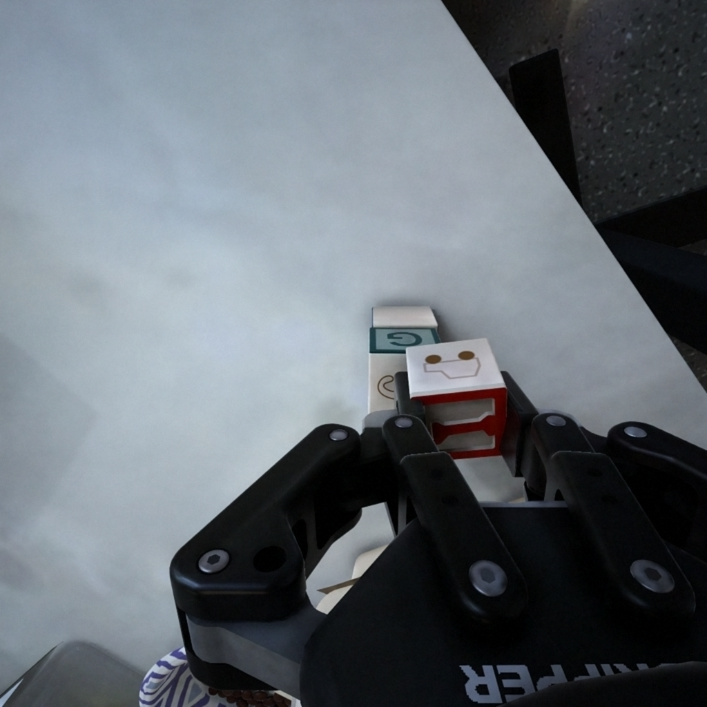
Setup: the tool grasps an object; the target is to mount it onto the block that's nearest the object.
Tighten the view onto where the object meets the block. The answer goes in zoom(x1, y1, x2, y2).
zoom(320, 180, 640, 500)
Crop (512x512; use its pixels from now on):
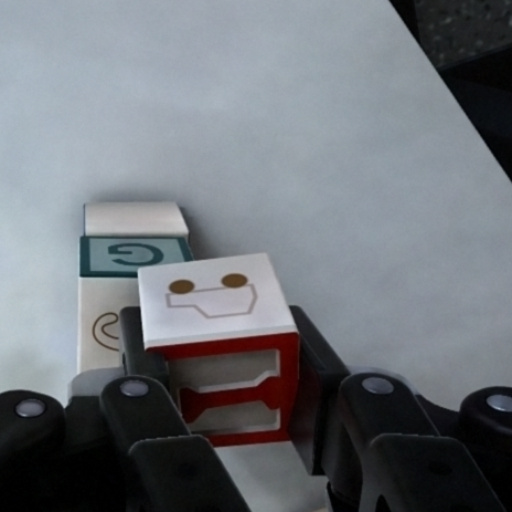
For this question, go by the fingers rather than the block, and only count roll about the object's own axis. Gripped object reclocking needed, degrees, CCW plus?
-9°
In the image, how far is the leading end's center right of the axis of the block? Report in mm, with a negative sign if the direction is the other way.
17
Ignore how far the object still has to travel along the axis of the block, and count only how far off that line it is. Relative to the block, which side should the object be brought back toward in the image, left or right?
Left
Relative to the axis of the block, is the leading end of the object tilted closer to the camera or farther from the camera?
Closer
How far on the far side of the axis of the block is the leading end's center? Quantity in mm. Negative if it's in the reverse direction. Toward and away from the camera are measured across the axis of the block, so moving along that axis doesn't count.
-3
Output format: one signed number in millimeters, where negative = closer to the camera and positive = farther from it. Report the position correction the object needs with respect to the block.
3
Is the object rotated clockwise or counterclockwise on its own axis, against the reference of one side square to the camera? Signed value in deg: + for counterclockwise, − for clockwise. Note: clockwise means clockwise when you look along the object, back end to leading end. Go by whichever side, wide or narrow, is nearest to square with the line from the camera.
-6
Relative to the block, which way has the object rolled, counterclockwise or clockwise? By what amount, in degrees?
Counterclockwise, 9°
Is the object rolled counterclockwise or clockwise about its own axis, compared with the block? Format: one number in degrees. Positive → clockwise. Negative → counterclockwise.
-9
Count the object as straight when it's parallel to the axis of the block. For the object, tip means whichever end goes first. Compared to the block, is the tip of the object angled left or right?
Right.
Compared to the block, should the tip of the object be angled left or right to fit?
Left.
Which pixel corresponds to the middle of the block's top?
x=137, y=331
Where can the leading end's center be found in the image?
x=205, y=310
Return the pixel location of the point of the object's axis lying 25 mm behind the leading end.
x=220, y=380
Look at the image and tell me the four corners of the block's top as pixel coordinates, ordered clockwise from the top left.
x=78, y=274, x=203, y=276, x=193, y=384, x=76, y=382
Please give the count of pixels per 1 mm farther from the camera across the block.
3.6
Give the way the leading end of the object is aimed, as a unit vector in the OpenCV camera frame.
[0.05, -0.55, 0.83]
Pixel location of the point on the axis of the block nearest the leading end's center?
x=138, y=338
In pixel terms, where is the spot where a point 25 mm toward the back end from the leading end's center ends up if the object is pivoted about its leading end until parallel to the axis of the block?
x=224, y=361
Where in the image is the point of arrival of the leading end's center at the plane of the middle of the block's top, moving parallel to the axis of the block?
x=203, y=304
